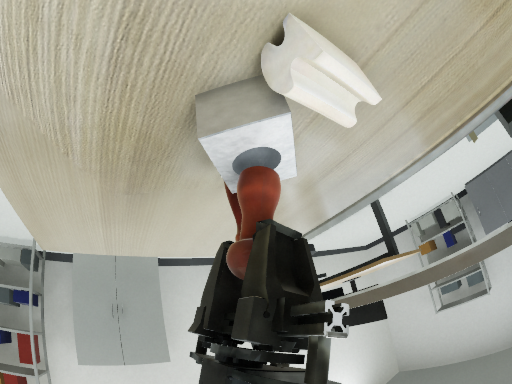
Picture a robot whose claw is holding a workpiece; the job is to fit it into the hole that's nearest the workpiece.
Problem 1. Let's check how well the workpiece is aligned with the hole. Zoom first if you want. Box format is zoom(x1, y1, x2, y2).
zoom(210, 120, 340, 250)
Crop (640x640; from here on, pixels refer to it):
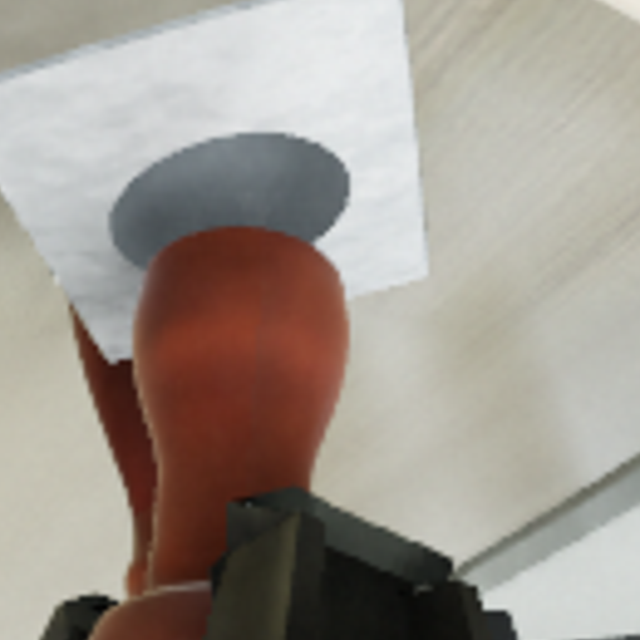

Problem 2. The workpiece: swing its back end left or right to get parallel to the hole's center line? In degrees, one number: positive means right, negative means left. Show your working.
Leading end at [243, 286]
20 mm back along its center line: [236, 439]
If it were straight, that would be at [280, 442]
The difference has a component of 42.0 px left
At about 9.39 px/mm, that's 42.0 / 9.39 = 4.5 mm
Its back end leans asin(4.5 / 20) = 13° that way, so its leading end points right
So: 13

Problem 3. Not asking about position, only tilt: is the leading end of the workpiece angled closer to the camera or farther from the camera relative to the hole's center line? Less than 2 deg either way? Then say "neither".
farther

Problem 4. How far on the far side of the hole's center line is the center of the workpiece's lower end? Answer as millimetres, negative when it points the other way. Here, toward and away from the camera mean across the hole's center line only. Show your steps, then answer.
Leading end at [243, 286], hole at [231, 211]
Gap along the axis ≈ 4.2 mm
Pushed straight in, it lands at [235, 256]
Its miss has a component of 44.3 px farther from the camera
Scale that way ≈ 4.84 px/mm
Offset = 44.3 / 4.84 = 9.2 mm
So: 9.2

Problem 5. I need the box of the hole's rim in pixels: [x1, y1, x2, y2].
[109, 132, 349, 279]

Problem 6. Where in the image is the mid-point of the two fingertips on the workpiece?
[235, 576]

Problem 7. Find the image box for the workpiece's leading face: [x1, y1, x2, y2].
[141, 222, 344, 342]

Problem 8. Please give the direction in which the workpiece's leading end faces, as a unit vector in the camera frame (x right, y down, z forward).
[0.04, -0.84, 0.54]

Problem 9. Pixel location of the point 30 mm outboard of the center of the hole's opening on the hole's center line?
[291, 457]

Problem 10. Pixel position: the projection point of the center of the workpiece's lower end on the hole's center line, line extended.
[238, 242]
